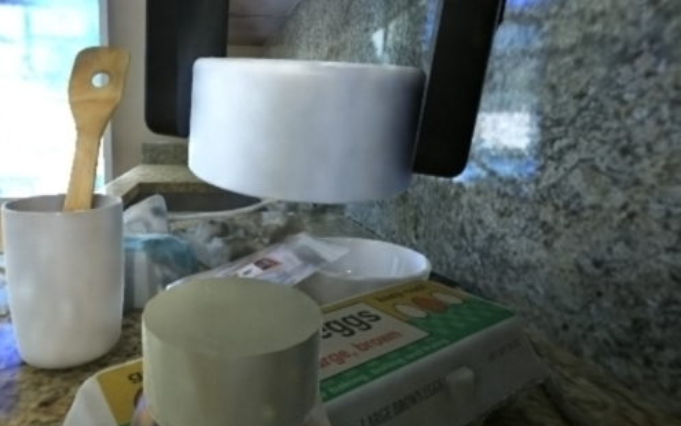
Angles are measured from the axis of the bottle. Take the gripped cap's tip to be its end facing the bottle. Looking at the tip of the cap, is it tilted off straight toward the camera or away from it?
Away

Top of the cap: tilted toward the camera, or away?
Toward

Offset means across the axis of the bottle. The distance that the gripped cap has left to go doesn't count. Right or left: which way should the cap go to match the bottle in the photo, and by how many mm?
Left, 12.1 mm

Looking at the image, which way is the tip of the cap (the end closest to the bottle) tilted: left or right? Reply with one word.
left

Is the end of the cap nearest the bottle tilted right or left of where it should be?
left
